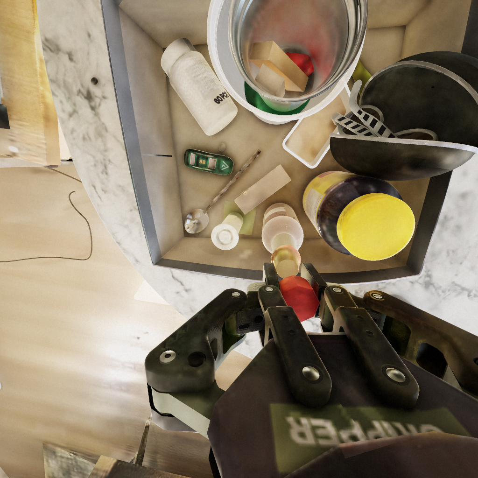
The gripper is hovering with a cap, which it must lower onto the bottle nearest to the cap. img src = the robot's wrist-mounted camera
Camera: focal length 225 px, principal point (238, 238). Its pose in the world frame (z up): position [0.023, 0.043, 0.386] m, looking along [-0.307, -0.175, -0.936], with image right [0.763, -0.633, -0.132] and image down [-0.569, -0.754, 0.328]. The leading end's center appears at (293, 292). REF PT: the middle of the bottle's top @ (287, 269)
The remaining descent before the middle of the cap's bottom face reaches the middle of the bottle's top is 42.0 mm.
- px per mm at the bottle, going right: 1.2
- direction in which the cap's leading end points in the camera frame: [0.01, -0.26, 0.97]
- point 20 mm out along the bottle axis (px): (289, 281)
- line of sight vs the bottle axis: 27 degrees
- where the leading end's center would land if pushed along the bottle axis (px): (288, 264)
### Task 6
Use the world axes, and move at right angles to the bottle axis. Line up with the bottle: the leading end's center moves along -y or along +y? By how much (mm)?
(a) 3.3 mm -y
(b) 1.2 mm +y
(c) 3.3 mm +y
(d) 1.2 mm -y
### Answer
a
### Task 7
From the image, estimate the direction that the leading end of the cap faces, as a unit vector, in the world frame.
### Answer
[-0.14, 0.02, -0.99]
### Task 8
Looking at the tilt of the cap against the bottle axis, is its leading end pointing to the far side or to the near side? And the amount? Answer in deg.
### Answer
far side, 3 degrees
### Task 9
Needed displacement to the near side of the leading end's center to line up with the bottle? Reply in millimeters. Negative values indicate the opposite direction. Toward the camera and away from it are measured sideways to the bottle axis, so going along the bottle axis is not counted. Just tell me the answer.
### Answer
-4.5
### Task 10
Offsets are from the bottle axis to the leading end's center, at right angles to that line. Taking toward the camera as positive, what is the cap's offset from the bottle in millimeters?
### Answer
4.5 mm
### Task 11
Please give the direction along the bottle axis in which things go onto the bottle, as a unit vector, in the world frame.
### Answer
[0.00, 0.00, -1.00]
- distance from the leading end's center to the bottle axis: 4.8 mm
